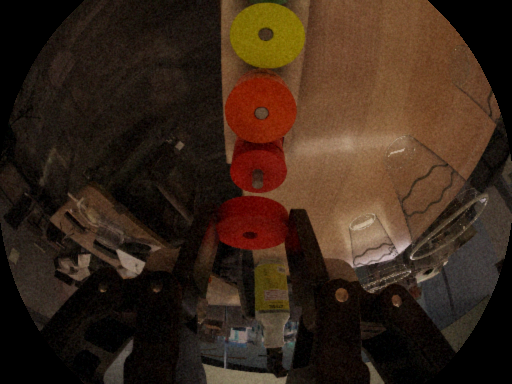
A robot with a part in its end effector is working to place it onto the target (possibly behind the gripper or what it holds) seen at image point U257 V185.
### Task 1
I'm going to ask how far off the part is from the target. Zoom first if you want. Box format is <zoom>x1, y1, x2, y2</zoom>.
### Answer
<zoom>210, 160, 310, 260</zoom>
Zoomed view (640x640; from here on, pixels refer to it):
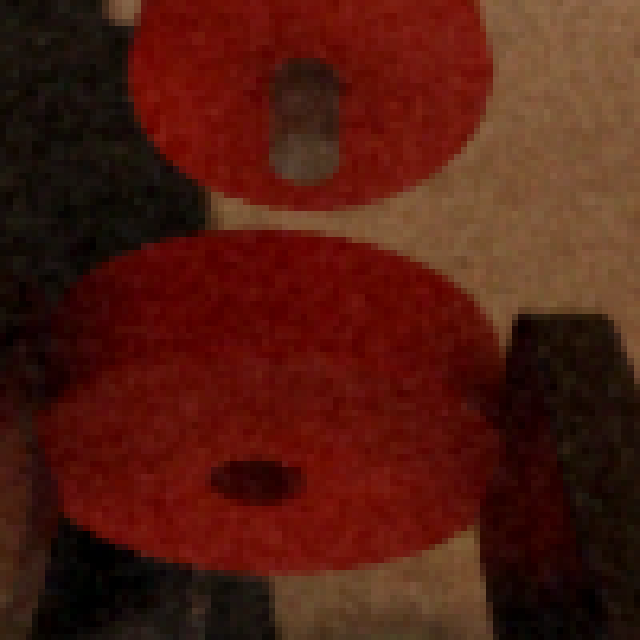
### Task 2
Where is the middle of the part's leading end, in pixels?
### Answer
[270, 371]
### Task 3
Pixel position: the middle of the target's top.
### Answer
[305, 161]
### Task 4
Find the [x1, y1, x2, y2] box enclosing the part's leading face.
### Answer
[41, 224, 502, 475]
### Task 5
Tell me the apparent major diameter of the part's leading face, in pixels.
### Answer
461 px
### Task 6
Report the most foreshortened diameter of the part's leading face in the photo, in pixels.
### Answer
249 px
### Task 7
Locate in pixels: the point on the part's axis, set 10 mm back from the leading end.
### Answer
[266, 483]
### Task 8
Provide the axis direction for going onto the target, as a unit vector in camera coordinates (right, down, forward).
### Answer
[0.01, -0.73, 0.69]
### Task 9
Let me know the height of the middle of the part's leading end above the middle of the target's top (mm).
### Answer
23.9 mm
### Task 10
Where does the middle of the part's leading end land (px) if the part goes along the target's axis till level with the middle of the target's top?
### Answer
[276, 160]
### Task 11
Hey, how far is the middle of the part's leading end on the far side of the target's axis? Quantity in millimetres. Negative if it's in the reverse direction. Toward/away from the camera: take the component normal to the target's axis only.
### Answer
0.0
